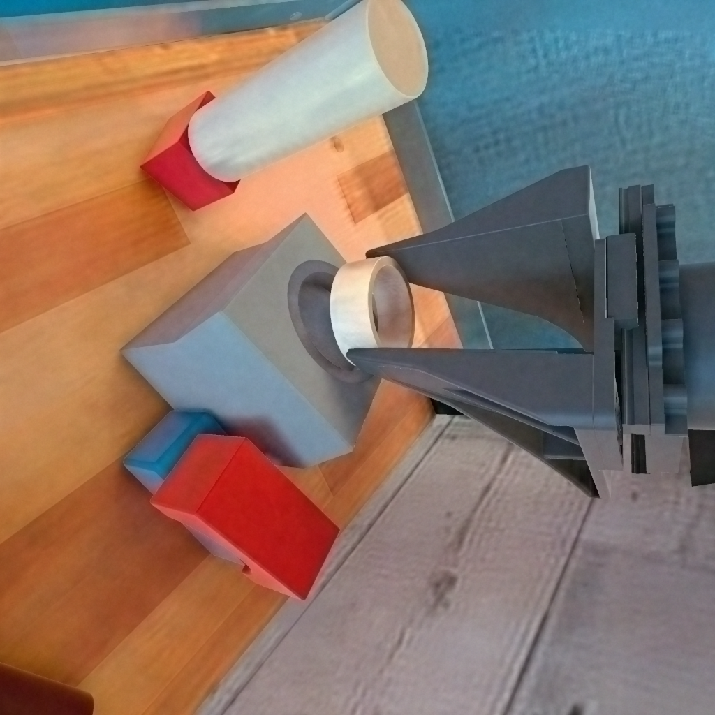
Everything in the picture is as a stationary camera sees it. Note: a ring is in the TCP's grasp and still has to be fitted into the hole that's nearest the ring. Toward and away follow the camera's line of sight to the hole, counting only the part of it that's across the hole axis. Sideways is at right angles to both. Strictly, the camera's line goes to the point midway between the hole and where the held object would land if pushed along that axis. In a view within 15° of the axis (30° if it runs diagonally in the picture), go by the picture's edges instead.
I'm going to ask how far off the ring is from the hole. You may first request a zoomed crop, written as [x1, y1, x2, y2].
[240, 220, 450, 430]
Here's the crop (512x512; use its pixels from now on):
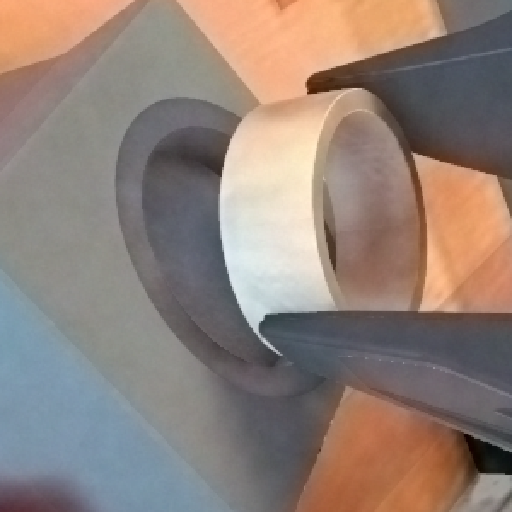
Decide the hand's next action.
Tilt the ring's rear end 19.2° up in the image and 3.0° towards the camera, pivoting on its leading end. Move the ring 1.7 mm up in the image and 0.7 mm away from the camera. Then guide it straight in.
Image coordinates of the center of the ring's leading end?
(287, 231)
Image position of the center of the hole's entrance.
(240, 244)
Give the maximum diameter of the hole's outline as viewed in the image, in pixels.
262
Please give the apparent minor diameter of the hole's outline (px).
153
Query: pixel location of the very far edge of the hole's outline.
(302, 210)
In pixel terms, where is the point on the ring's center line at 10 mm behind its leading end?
(344, 224)
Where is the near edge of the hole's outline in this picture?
(167, 284)
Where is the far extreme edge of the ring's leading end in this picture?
(339, 199)
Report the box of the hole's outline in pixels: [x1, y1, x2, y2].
[141, 126, 327, 367]
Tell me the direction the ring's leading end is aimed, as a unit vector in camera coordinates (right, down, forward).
[-0.87, 0.07, 0.49]
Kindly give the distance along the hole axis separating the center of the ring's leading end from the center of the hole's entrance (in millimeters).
9.5
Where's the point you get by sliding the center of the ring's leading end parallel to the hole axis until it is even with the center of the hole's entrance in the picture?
(243, 255)
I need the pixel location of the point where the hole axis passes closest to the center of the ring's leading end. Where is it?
(284, 220)
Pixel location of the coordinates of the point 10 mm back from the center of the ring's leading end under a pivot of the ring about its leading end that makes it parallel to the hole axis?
(335, 204)
